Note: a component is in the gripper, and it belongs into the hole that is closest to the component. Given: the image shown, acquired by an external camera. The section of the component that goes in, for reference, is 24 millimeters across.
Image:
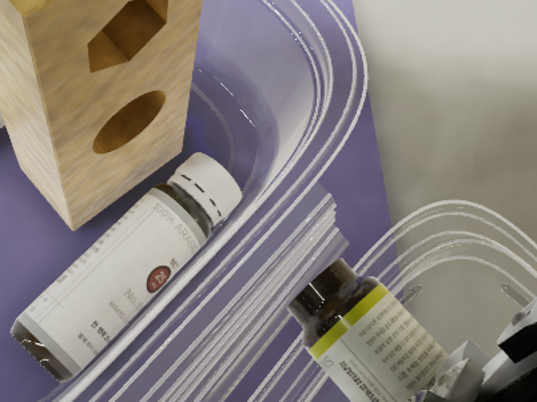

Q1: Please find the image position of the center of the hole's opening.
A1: [130, 122]

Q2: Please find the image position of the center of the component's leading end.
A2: [314, 283]

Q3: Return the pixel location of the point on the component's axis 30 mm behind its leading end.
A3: [400, 378]

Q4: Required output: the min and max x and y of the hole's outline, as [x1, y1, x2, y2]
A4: [92, 90, 165, 154]

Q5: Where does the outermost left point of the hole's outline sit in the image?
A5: [94, 152]

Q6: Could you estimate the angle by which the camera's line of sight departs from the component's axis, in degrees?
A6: 86°

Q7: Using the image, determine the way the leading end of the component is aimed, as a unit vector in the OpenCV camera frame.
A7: [-0.66, -0.71, 0.25]

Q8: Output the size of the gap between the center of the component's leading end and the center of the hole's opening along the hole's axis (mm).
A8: 65.7 mm

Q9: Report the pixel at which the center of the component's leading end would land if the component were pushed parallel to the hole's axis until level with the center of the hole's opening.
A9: [144, 93]

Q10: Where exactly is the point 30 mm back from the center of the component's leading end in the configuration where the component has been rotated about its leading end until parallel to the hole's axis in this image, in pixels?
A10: [399, 378]

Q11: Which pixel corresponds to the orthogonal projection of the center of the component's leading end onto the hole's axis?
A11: [291, 305]

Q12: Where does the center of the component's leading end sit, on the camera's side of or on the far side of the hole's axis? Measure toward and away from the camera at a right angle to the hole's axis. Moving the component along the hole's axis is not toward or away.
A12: camera's side

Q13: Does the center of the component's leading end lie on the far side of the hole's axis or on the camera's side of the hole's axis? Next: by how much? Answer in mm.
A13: camera's side, 9.9 mm

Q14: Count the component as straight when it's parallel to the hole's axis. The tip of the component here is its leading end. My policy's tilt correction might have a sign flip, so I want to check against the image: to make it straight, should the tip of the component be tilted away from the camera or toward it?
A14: The tip should be tilted toward the camera.

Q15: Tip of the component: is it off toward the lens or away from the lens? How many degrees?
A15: Away from the lens, 2°
